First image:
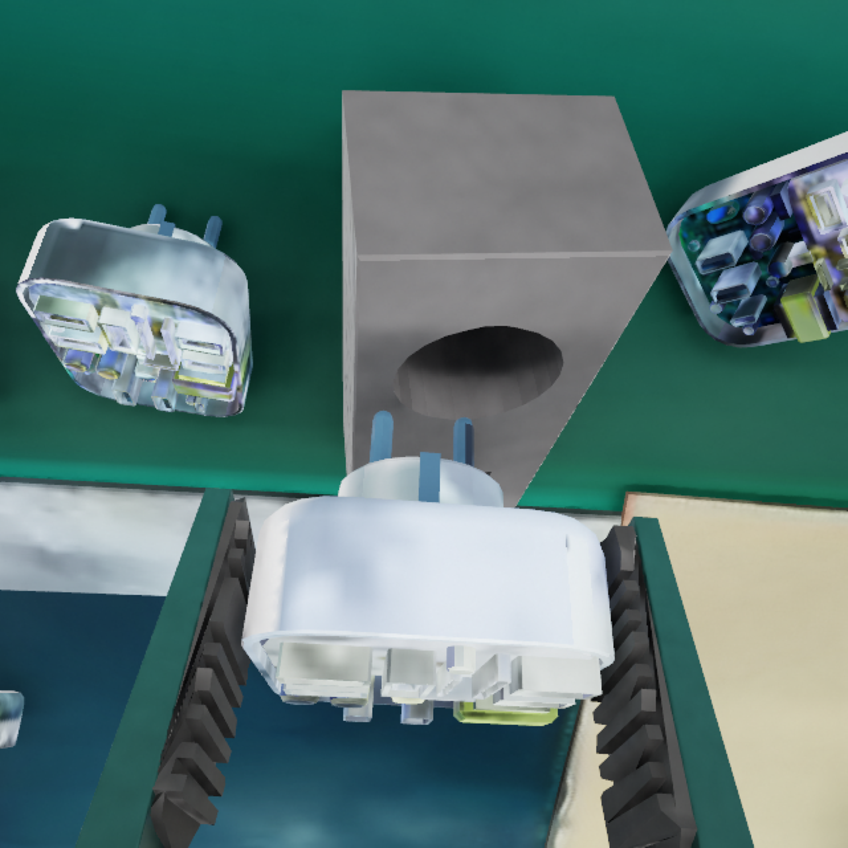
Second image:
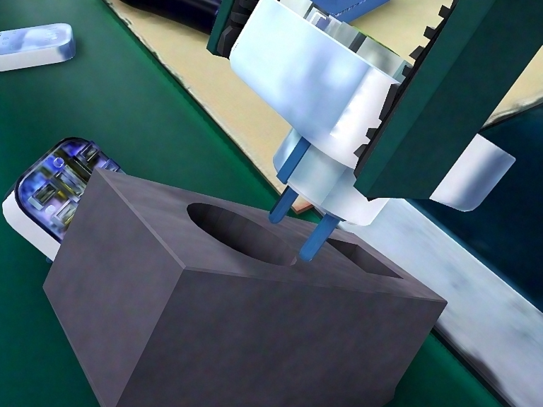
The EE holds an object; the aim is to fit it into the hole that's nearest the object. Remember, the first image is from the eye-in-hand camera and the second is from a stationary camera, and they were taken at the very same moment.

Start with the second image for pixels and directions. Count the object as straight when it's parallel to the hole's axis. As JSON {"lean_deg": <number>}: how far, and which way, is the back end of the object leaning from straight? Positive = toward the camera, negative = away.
{"lean_deg": 6}
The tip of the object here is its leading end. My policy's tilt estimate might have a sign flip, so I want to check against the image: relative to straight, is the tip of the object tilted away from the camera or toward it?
The tip is tilted away from the camera.
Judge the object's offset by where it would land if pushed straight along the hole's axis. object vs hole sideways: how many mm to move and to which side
13.7 mm, left
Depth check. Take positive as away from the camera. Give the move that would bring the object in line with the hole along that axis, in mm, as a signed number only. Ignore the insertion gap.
+4.1
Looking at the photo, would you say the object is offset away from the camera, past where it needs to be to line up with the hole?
No
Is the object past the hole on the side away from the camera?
No
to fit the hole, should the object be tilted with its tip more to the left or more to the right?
right
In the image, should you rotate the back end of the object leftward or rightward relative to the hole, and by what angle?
Leftward, 6°
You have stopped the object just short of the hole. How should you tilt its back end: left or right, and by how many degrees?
Left, 6°
